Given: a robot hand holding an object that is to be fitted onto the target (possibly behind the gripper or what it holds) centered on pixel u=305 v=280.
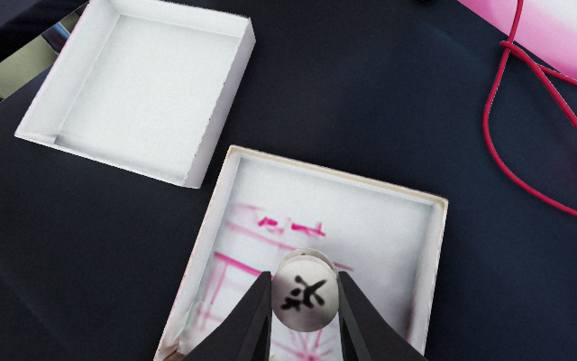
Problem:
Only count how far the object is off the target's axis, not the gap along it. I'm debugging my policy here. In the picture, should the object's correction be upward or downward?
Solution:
Upward
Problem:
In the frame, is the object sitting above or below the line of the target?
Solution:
Below
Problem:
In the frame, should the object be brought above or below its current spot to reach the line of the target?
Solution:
Above
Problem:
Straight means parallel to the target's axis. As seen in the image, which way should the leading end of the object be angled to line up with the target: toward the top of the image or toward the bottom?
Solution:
bottom
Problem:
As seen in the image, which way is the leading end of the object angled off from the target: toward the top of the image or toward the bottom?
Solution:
top
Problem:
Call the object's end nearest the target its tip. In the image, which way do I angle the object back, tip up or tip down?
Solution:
Tip down
